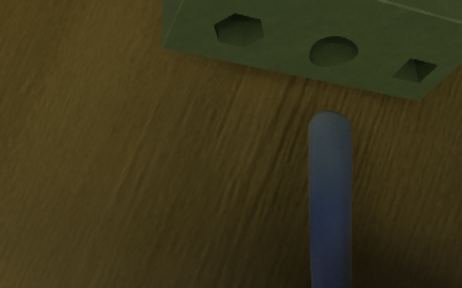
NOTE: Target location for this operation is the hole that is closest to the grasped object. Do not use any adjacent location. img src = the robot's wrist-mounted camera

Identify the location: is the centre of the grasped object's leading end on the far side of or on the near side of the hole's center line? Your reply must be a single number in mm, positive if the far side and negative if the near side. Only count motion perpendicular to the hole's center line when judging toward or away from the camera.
10

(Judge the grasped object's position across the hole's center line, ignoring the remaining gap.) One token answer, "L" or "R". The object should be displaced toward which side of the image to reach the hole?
R

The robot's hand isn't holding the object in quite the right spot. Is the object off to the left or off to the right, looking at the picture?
It's off to the left.

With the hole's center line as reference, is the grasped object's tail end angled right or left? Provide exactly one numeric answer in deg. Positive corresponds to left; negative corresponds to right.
5

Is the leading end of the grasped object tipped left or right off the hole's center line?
right
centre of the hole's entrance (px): [332, 52]
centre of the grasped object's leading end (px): [328, 116]
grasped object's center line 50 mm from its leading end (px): [331, 258]
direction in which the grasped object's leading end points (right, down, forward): [0.01, -0.89, 0.45]
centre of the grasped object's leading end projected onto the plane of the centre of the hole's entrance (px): [322, 70]
